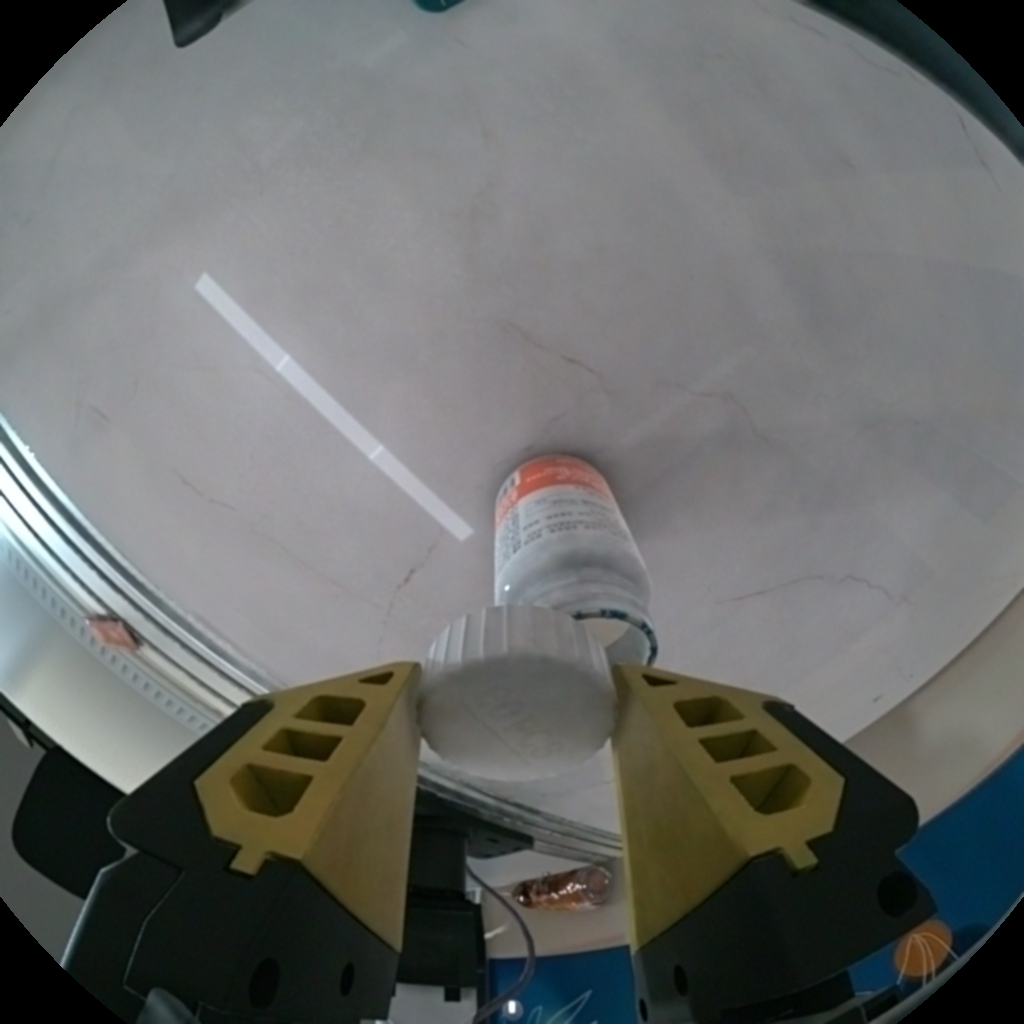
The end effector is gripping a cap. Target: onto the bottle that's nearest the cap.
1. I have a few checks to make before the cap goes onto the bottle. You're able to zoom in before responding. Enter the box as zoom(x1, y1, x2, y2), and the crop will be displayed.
zoom(230, 360, 780, 910)
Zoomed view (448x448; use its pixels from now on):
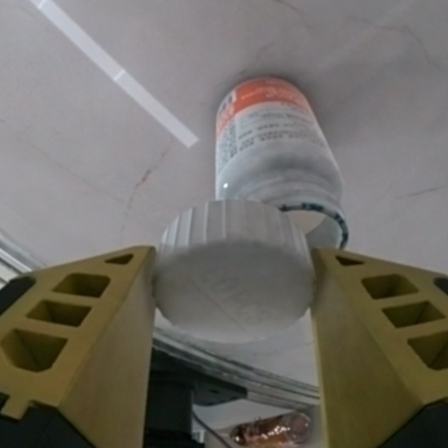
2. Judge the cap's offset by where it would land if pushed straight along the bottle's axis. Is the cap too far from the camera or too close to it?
Too close to the camera, by 3.5 mm.
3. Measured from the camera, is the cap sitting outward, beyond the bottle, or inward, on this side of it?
Inward
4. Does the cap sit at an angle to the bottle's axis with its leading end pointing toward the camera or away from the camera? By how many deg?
away, 9 deg
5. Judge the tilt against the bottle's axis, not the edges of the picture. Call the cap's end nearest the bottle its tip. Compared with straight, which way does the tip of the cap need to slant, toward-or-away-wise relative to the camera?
Toward the camera
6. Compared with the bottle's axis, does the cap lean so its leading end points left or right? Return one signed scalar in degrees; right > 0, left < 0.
0
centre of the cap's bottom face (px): [233, 259]
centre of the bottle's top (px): [291, 248]
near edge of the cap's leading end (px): [221, 197]
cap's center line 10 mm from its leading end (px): [233, 285]
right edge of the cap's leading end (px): [307, 249]
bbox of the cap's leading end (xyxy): [158, 197, 307, 306]
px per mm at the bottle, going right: 3.4
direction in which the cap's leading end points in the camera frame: [-0.01, -0.36, 0.93]
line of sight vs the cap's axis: 43 deg
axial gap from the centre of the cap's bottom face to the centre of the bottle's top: 4.1 mm
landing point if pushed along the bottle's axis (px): [232, 248]
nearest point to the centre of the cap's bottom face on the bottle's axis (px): [293, 259]
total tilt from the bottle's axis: 9 deg
